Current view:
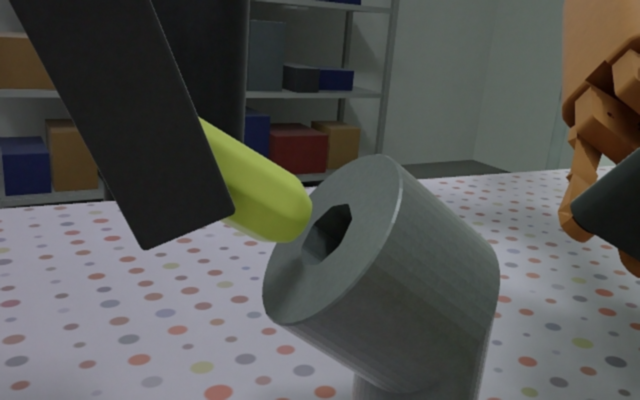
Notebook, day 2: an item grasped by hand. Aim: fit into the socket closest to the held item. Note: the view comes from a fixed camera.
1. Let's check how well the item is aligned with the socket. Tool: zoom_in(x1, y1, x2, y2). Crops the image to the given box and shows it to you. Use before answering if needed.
zoom_in(210, 140, 420, 350)
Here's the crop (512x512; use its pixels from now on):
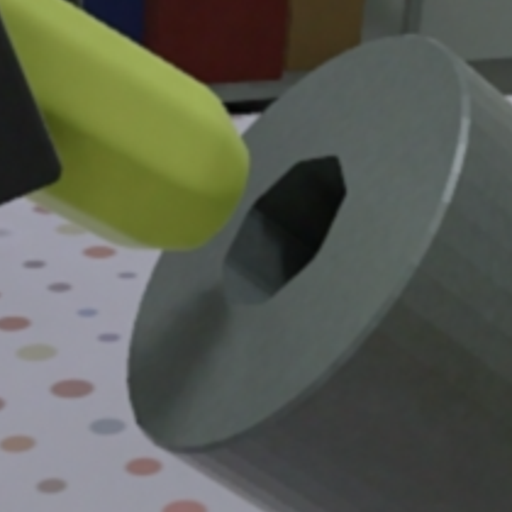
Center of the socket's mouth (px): (281, 229)
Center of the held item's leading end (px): (216, 198)
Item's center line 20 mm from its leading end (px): (60, 109)
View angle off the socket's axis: 63.8°
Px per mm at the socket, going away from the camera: 4.1
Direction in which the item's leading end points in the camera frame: [0.77, 0.46, 0.44]
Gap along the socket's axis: 7.9 mm
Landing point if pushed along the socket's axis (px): (270, 237)

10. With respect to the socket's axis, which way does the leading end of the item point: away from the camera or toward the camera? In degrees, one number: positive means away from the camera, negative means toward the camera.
2.6

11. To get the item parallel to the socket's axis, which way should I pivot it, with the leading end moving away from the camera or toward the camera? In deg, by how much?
Toward, 2.6°

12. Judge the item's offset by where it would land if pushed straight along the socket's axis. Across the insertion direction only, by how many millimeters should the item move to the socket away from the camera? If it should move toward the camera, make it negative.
-1.1 mm

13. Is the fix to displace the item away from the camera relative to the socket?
No

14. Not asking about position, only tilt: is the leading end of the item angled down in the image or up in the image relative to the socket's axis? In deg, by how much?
Up, 5.9°

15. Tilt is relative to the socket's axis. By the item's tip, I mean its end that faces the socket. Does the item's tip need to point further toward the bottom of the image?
Yes
